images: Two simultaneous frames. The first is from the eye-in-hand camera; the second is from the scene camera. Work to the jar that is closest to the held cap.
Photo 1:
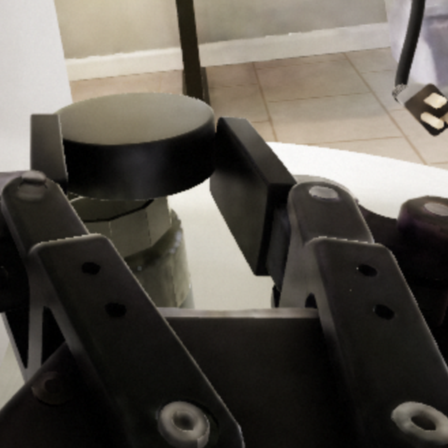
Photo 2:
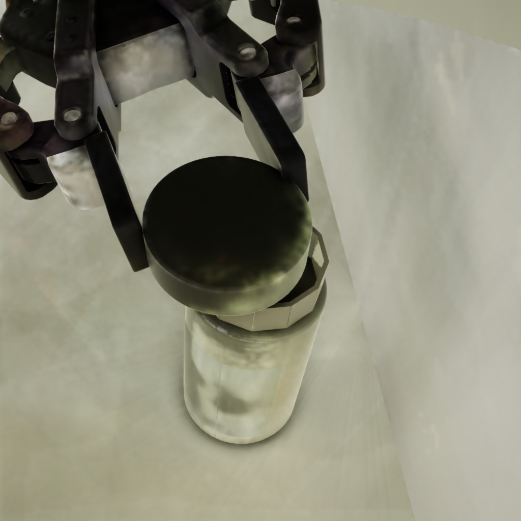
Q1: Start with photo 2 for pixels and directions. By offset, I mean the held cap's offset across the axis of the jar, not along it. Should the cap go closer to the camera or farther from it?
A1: Farther
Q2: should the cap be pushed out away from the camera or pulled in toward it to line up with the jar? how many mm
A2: pushed out away from the camera, 3.2 mm
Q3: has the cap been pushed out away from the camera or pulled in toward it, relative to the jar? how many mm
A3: pulled in toward the camera, 3.2 mm
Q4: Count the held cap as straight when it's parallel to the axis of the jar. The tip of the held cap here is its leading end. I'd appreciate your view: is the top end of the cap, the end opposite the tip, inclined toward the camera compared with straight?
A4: Yes
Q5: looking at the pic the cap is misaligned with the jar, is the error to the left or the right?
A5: to the left
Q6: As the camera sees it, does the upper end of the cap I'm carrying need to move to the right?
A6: Yes
